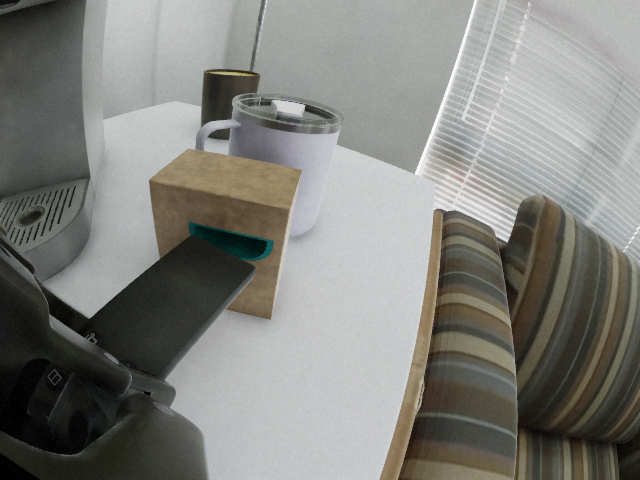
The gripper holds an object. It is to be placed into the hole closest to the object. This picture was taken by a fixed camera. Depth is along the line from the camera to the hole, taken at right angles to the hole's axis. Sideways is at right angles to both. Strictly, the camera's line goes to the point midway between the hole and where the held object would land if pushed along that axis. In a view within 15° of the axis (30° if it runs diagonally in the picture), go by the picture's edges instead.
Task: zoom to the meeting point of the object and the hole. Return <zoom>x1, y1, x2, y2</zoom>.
<zoom>50, 130, 320, 400</zoom>
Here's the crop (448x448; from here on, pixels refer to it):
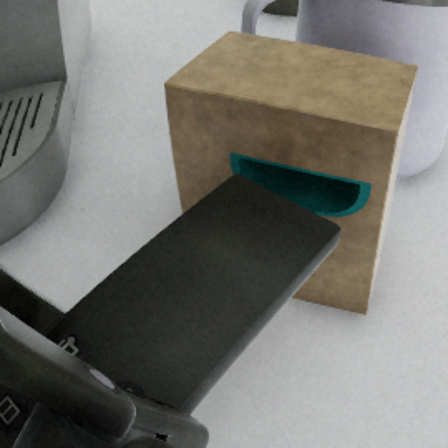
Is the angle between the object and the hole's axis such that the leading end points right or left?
right
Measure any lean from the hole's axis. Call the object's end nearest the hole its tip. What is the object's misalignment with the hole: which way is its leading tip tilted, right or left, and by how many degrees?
Right, 17 degrees
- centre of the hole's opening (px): [297, 189]
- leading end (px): [286, 215]
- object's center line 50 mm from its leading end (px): [163, 335]
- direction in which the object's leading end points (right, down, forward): [0.37, -0.51, 0.78]
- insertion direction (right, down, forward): [0.06, -0.59, 0.80]
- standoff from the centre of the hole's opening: 13 mm
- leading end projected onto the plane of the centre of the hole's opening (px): [299, 188]
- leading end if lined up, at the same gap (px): [284, 216]
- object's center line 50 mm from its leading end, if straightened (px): [220, 362]
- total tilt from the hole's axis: 19°
